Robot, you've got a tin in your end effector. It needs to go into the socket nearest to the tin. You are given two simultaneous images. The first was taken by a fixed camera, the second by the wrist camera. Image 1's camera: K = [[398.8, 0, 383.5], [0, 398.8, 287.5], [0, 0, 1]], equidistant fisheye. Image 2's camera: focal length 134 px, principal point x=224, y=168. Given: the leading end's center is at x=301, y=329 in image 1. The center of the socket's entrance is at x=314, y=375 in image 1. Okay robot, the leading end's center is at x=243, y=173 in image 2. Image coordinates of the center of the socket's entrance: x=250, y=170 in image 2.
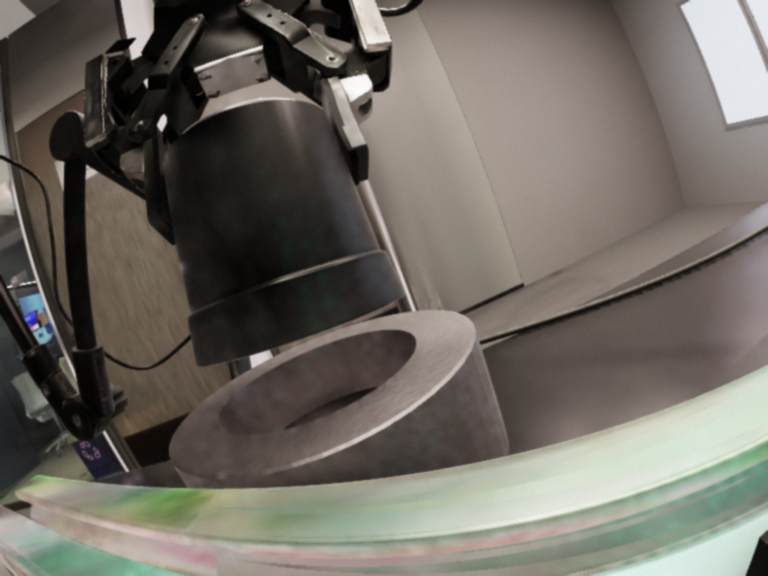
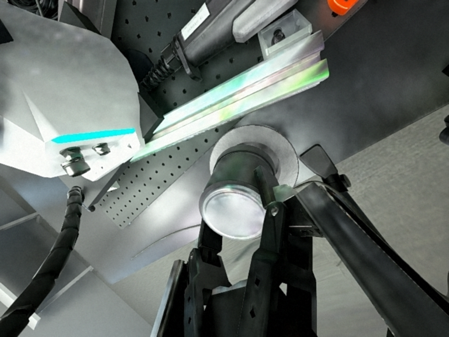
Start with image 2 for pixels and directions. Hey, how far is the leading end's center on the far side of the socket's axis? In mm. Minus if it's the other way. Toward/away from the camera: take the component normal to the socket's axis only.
-0.1
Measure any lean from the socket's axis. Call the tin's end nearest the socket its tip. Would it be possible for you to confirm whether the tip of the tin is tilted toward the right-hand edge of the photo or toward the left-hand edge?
It is tilted toward the left-hand edge.
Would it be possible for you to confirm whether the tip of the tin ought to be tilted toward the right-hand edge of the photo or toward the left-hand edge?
It ought to be tilted toward the right-hand edge.
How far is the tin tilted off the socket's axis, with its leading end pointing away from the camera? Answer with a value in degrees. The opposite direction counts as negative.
-6
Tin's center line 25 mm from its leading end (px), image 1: x=278, y=260
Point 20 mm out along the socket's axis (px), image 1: x=292, y=325
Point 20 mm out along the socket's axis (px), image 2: x=248, y=175
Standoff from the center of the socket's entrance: 18.6 mm
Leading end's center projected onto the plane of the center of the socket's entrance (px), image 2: x=245, y=169
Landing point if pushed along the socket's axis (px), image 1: x=322, y=377
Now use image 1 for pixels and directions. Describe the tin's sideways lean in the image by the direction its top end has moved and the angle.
Right, 4°
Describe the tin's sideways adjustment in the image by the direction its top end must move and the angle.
Left, 4°
